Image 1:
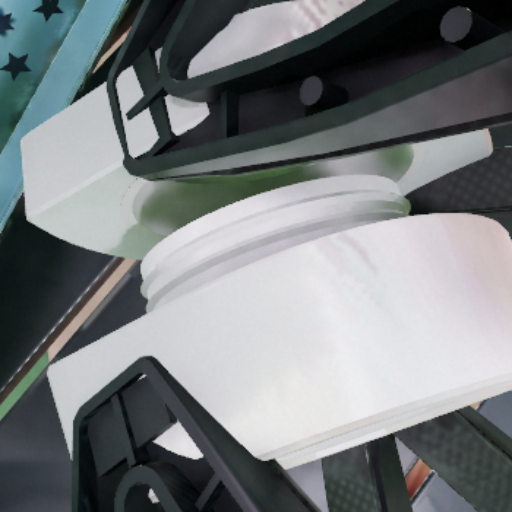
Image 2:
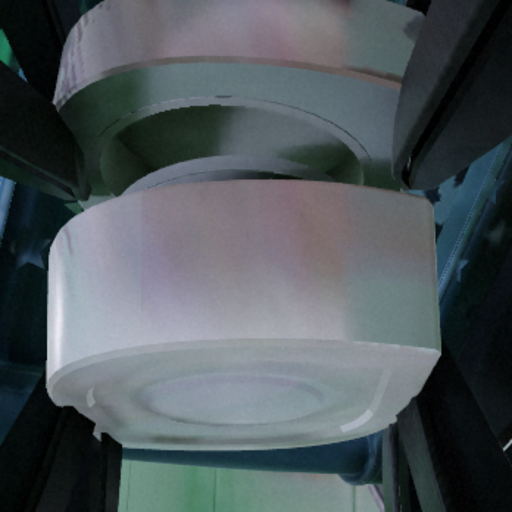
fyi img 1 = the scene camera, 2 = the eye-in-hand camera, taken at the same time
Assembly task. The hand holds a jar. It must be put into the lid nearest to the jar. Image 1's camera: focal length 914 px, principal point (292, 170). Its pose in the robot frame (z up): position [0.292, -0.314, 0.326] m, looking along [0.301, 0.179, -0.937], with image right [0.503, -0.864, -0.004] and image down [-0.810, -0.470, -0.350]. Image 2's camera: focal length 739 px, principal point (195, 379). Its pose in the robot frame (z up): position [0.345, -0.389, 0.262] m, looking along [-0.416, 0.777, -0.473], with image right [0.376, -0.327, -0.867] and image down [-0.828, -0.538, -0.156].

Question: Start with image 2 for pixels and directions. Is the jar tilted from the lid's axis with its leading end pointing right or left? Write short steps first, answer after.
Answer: Leading end at (232, 225)
20 mm back along its center line: (234, 353)
If it were straight, that would be at (221, 356)
The difference has a component of 12.7 px right
At about 7.14 px/mm, that's 12.7 / 7.14 = 1.8 mm
Its back end leans asin(1.8 / 20) = 5° that way, so its leading end points left
So: Left
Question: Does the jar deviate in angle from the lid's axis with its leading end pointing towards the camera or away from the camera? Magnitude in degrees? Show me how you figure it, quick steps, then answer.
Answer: Leading end at (232, 225)
20 mm back along its center line: (234, 353)
If it were straight, that would be at (221, 356)
The difference has a component of 2.5 px towards the camera
At about 1.91 px/mm, that's 2.5 / 1.91 = 1.3 mm
Its back end leans asin(1.3 / 20) = 4° that way, so its leading end points away from the camera
So: Away, 4 degrees
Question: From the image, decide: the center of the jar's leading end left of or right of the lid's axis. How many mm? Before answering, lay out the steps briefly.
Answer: Leading end at (232, 225), lid at (230, 184)
Gap along the axis ≈ 5.3 mm
Pushed straight in, it lands at (235, 192)
Its miss has a component of 5.4 px right
Scale that way ≈ 6.79 px/mm
Offset = 5.4 / 6.79 = 0.8 mm
So: Right, 0.8 mm
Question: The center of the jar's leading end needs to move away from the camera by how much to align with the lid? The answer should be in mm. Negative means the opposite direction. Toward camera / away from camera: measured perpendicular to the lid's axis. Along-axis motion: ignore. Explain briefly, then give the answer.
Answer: Image 2: leading end at (232, 225), lid at (230, 184)
Image 1: leading end at (271, 233), lid at (275, 189)
Let g be the gap along the axis, d the offset away from image 2's camera, and s the offset to the right in image 2
s ≈ 0.8 mm
In image 2 it looks 5.8 mm out along the axis: 0.88 g + 0.47 d = 5.8
In image 1 it looks -1.7 mm across the axis (right is positive): -0.89 d + 0.46 s = -1.7
Solving: g = 5.3 mm, d = 2.3 mm
So: -2.3
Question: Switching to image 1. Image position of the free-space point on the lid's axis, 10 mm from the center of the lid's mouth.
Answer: (291, 260)
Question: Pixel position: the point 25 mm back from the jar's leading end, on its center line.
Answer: (332, 418)
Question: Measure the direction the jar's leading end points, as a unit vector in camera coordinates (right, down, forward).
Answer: [-0.31, -0.89, 0.32]
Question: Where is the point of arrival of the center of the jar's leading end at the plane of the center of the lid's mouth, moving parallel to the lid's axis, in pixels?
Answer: (263, 197)
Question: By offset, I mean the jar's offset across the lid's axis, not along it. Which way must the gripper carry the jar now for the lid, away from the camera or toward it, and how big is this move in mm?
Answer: Toward the camera, 1.8 mm.
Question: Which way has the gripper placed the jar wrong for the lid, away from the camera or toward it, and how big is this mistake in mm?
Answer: Away from the camera, 1.8 mm.
